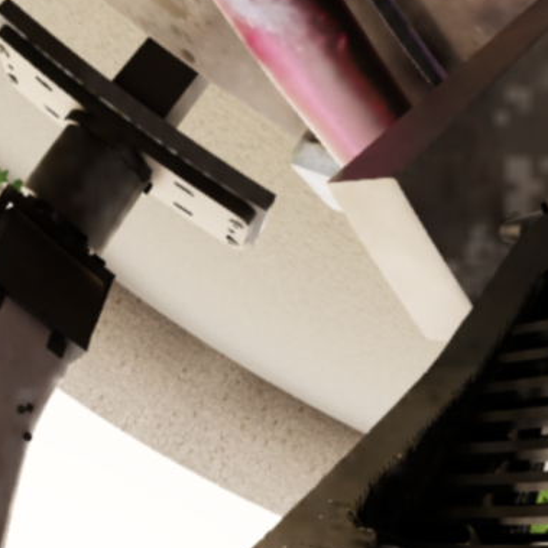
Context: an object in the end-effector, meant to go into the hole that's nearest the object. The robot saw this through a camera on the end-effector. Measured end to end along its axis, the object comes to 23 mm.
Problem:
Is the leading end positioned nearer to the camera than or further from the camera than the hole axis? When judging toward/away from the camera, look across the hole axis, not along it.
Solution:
nearer
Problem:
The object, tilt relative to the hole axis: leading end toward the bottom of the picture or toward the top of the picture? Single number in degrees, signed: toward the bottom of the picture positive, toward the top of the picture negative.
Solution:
1
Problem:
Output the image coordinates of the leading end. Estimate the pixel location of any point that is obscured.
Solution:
(504, 230)
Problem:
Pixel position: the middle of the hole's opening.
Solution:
(513, 230)
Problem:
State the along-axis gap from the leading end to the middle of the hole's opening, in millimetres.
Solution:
0.8
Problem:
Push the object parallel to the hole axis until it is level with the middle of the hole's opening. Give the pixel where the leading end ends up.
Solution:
(501, 230)
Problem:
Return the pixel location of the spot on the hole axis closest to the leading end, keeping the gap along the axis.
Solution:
(516, 230)
